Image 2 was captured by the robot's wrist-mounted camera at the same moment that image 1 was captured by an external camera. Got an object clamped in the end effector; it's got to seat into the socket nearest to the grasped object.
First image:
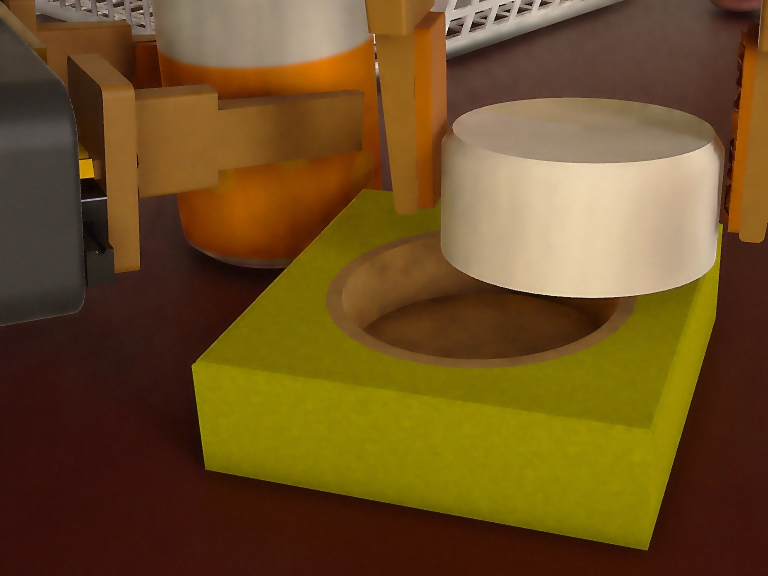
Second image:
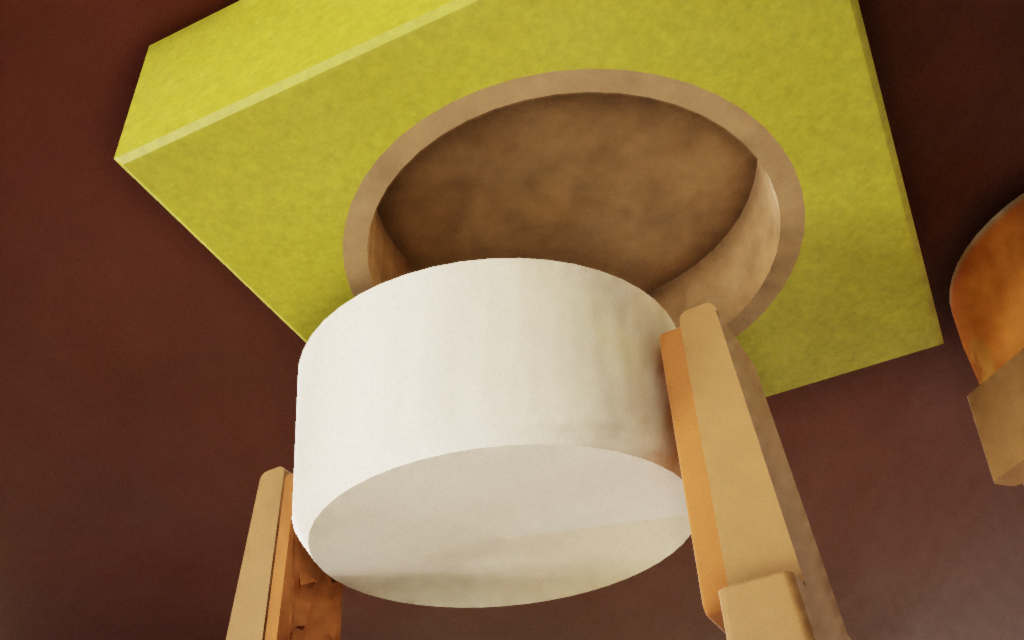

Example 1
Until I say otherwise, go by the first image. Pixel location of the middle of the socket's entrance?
(480, 290)
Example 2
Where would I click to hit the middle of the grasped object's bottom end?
(576, 247)
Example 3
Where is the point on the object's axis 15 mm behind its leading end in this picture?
(580, 171)
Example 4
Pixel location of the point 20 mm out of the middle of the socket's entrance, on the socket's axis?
(478, 193)
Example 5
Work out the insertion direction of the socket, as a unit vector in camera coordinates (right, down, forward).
[0.05, 0.89, 0.45]
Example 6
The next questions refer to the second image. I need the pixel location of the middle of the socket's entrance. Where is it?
(573, 259)
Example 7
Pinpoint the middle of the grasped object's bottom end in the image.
(491, 377)
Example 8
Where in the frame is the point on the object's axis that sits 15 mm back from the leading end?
(500, 477)
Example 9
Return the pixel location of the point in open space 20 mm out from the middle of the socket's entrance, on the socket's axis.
(588, 384)
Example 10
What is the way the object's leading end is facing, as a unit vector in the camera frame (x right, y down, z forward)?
[-0.09, -0.81, 0.57]
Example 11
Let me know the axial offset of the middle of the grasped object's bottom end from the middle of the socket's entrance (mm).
7.0
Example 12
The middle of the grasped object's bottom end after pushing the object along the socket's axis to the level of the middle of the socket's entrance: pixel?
(489, 337)
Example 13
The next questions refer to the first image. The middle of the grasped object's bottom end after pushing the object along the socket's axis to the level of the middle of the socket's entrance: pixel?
(575, 280)
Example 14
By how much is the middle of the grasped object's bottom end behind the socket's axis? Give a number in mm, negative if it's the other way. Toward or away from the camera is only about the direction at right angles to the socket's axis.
4.2
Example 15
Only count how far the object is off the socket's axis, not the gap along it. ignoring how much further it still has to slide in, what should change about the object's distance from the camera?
make it closer
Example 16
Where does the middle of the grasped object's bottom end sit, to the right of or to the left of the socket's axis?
Right
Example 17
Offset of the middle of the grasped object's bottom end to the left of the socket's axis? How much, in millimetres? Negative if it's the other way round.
-18.2
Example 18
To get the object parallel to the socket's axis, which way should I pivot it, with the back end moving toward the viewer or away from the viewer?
Toward
